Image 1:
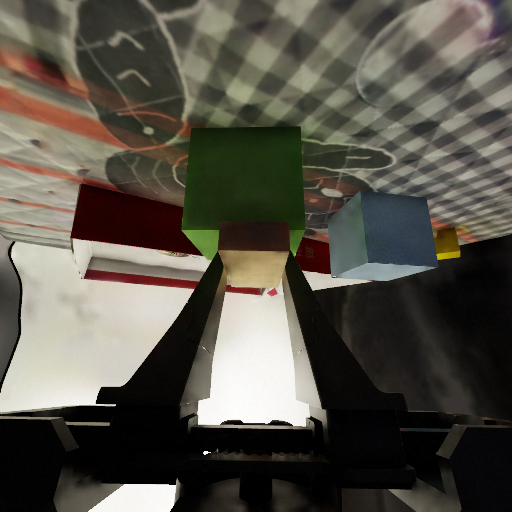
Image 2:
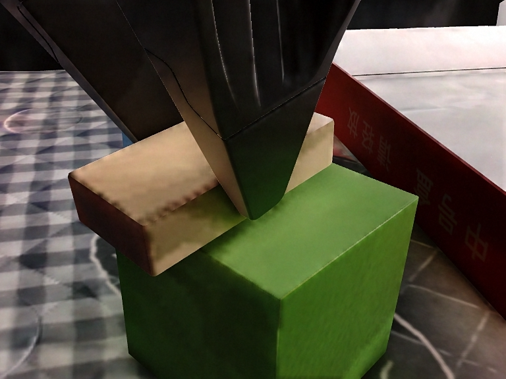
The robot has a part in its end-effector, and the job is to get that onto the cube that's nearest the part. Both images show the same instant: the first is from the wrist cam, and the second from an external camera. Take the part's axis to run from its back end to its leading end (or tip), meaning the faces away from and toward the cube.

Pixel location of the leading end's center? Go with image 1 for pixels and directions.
[254, 248]
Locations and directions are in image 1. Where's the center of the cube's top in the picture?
[247, 248]
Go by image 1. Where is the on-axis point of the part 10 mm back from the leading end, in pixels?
[254, 266]
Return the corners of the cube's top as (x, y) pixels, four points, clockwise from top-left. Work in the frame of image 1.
[180, 229], [306, 230], [293, 261], [207, 260]
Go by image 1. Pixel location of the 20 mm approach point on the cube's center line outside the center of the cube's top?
[246, 281]
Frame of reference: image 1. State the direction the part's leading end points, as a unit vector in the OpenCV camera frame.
[0.02, -0.93, 0.36]
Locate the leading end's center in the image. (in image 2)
[214, 191]
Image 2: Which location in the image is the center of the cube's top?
[265, 193]
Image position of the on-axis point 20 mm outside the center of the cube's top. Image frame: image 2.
[269, 125]
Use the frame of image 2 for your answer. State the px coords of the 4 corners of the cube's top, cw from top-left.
[106, 192], [257, 130], [420, 195], [280, 301]
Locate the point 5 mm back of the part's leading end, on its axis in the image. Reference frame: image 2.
[212, 174]
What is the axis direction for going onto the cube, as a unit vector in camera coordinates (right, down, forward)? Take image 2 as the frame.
[-0.03, 0.87, 0.50]
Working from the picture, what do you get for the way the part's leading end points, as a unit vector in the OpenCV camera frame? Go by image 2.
[0.03, 0.83, 0.56]
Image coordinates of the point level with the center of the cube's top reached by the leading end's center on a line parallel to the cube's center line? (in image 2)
[214, 205]
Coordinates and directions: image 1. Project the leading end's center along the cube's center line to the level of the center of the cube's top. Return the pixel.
[255, 240]
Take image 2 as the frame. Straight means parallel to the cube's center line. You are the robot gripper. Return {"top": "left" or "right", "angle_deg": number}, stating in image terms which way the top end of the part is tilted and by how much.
{"top": "left", "angle_deg": 4}
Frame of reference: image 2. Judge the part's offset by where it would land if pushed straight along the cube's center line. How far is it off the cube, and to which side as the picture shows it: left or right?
13.6 mm to the left
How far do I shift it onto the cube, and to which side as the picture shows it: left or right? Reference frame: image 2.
13.6 mm to the right
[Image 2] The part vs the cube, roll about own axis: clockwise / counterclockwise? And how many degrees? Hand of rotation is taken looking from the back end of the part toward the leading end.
clockwise, 2 deg
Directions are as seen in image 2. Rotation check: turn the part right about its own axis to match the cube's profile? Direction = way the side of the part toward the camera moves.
yes
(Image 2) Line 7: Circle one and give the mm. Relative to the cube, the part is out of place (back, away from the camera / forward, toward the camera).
Forward, toward the camera, 6.7 mm
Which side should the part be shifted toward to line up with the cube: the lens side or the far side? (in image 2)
the far side
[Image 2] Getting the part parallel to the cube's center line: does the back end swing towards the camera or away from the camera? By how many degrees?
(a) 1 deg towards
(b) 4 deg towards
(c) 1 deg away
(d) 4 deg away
d
